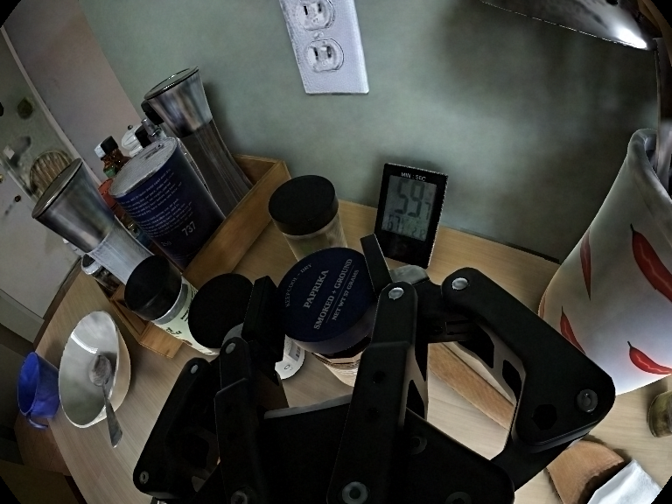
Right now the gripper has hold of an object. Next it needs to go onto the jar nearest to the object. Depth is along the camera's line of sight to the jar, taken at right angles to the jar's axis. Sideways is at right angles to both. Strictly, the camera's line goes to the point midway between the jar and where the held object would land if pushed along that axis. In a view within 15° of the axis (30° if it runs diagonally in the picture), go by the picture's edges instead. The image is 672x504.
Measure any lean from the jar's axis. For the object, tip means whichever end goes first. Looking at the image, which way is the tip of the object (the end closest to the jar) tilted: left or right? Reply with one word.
right
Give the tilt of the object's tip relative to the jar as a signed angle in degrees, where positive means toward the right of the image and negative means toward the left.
+7.2°
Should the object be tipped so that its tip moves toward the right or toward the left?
Its tip should move toward the left.
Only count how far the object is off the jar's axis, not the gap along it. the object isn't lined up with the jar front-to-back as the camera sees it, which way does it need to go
forward, toward the camera
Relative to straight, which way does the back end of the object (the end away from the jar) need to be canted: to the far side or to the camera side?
Camera side
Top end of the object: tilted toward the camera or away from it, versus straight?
Away
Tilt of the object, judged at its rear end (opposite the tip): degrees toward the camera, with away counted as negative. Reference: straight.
-10.7°
